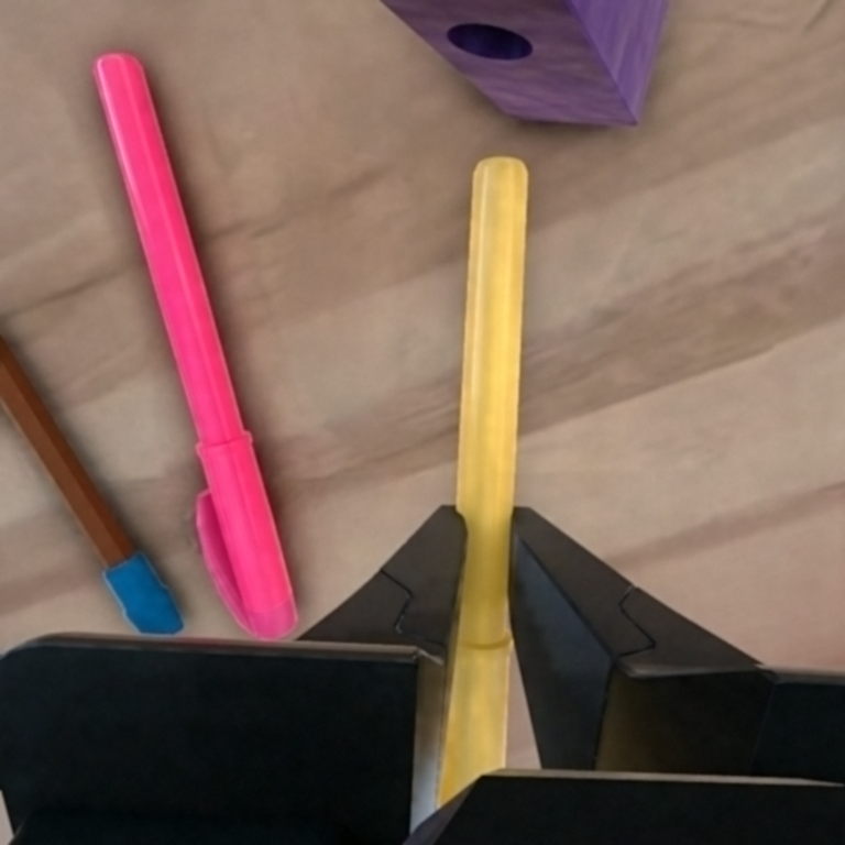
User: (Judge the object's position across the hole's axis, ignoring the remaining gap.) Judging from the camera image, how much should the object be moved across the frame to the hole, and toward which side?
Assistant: 6 mm toward the left
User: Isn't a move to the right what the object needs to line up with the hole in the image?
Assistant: No
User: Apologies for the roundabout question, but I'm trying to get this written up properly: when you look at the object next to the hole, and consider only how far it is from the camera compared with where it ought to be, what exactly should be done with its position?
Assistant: Move it closer to the camera
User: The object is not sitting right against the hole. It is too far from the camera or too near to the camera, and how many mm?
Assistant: Too far from the camera, by 4 mm.
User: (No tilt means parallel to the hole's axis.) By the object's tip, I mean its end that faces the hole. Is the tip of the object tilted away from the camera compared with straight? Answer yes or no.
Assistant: yes
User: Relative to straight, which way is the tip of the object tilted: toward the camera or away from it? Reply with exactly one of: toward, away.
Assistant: away
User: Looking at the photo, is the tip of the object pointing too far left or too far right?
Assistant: It's pointing too far left.
